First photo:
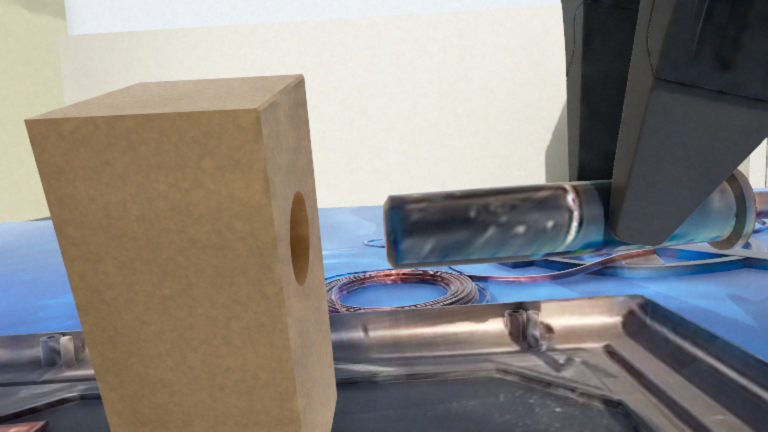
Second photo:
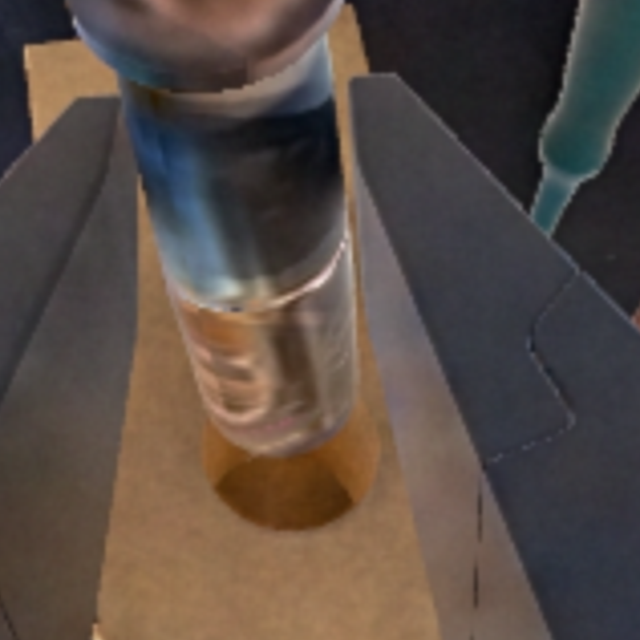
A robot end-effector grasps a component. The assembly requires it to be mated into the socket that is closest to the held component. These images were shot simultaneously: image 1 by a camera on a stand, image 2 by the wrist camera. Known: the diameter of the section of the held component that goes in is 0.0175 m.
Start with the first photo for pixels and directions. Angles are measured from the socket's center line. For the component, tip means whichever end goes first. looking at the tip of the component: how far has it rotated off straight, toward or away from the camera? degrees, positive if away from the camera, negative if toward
-6°
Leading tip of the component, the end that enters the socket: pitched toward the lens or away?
Toward the lens
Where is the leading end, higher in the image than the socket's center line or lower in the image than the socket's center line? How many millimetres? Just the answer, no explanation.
Higher, 1 mm
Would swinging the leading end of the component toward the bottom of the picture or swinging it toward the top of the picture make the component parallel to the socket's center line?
Up
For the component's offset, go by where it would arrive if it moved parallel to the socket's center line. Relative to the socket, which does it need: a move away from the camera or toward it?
toward
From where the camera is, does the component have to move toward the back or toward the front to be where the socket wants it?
front
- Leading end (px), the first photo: [385, 232]
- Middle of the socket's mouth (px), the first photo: [300, 238]
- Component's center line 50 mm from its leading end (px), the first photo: [600, 216]
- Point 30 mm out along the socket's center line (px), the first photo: [433, 233]
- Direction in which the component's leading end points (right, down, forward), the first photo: [-1.00, 0.07, -0.04]
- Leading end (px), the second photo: [281, 388]
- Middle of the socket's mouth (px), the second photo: [290, 446]
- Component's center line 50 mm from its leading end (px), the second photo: [241, 170]
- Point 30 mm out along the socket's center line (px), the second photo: [303, 347]
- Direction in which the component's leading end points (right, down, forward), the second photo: [0.08, 0.56, 0.83]
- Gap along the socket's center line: 19 mm
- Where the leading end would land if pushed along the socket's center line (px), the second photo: [274, 447]
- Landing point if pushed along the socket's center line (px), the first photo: [302, 235]
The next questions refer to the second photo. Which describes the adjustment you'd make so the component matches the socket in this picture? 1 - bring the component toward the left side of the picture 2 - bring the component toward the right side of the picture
2
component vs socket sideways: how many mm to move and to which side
2 mm, right
